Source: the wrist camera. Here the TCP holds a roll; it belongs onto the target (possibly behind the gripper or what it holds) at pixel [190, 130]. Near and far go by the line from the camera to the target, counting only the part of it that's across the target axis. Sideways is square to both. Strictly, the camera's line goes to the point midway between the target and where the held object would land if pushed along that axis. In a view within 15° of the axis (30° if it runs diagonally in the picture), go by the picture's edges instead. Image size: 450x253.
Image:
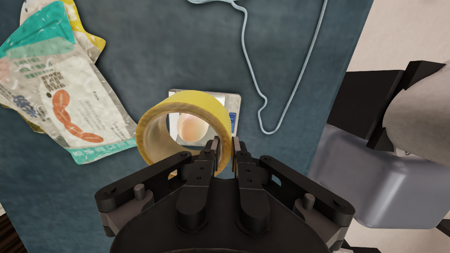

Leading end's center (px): (194, 126)
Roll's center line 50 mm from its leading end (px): (184, 147)
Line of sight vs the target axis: 24°
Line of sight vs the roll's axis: 30°
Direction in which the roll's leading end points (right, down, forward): [0.04, -0.44, 0.90]
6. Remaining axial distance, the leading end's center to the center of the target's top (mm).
Can't tell exactly from this far: about 0 to 16 mm. A closer look would help.
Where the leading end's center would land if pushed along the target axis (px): (195, 124)
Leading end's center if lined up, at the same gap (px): (188, 132)
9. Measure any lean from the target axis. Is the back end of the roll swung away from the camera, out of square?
Yes
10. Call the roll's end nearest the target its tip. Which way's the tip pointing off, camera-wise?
Toward the camera.
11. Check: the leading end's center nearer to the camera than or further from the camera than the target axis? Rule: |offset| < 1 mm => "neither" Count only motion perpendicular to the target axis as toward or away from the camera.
Nearer
